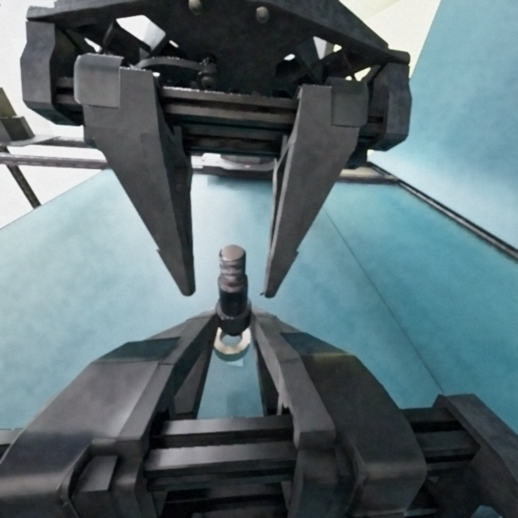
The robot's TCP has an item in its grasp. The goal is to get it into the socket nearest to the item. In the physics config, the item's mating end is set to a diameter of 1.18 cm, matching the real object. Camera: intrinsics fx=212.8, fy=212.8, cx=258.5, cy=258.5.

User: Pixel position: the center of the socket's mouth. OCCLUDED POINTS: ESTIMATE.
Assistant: [231, 335]

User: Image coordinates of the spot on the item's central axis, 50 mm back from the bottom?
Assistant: [232, 277]

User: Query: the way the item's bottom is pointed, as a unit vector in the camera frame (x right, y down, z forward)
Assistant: [-0.07, 0.72, 0.69]

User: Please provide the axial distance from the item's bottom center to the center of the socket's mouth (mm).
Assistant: 7.5 mm

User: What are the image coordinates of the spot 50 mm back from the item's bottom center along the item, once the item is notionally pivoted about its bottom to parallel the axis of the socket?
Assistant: [233, 270]

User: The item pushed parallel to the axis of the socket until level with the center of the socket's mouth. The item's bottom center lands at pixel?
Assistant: [234, 335]

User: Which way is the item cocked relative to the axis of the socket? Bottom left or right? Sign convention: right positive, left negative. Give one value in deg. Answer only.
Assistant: 1

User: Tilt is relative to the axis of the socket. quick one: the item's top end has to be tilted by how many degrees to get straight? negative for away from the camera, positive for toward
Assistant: -5°

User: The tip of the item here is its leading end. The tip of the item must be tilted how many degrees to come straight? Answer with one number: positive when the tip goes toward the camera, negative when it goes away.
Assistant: +5°

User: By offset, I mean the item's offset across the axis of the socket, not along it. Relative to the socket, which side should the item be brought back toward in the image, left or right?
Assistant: Left
